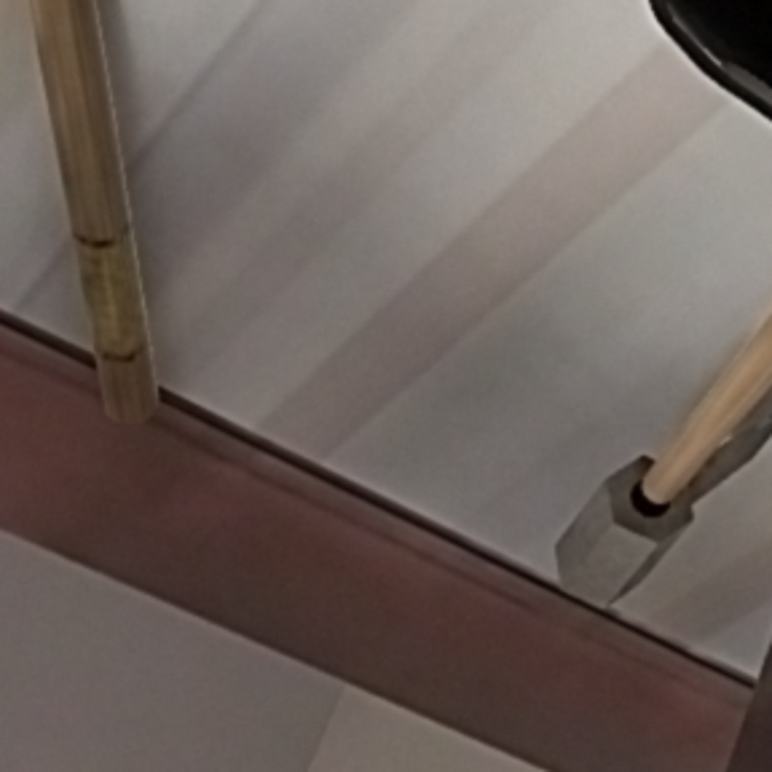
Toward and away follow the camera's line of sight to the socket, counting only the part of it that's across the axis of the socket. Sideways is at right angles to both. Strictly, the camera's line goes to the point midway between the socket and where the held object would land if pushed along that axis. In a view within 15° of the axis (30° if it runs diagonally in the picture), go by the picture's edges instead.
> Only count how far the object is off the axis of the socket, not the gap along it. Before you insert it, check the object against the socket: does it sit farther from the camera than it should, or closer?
Farther

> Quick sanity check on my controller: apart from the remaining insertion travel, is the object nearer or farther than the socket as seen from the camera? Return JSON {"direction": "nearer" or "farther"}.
{"direction": "farther"}

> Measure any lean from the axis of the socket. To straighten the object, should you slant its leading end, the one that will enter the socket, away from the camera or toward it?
toward

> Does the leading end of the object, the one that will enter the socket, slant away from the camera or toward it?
away

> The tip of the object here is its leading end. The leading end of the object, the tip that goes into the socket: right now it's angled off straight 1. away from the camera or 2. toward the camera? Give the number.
1
